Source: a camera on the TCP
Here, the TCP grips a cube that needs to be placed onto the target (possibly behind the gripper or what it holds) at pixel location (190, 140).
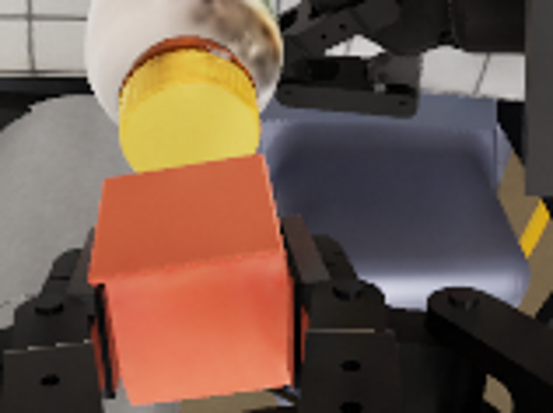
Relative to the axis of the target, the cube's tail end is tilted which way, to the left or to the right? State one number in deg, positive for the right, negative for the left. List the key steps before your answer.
Leading end at [195, 229]
30 mm back along its center line: [199, 320]
If it were straight, that would be at [202, 335]
The difference has a component of 1.7 px to the left
At about 5.1 px/mm, that's 1.7 / 5.1 = 0.3 mm
Its tail end leans asin(0.3 / 30) = 1° that way, so its leading end points to the right
=> -1
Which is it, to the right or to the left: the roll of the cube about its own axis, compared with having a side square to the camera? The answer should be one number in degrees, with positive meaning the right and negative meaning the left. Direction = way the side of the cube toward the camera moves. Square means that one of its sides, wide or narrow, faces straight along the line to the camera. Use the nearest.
-8
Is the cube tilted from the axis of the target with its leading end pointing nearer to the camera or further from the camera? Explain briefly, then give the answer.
Leading end at [195, 229]
30 mm back along its center line: [199, 320]
If it were straight, that would be at [202, 335]
The difference has a component of 14.3 px nearer to the camera
At about 3.08 px/mm, that's 14.3 / 3.08 = 4.6 mm
Its tail end leans asin(4.6 / 30) = 9° that way, so its leading end points further from the camera
=> Further
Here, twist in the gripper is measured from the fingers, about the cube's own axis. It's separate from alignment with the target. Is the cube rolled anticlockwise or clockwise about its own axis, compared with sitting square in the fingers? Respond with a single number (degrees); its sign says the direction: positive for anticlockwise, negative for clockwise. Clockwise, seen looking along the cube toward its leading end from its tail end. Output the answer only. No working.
7
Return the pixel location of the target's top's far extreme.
[193, 192]
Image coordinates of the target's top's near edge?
[186, 82]
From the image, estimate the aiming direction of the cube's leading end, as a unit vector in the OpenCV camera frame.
[0.01, -0.56, 0.83]
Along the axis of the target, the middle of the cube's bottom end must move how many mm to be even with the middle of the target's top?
37.4 mm
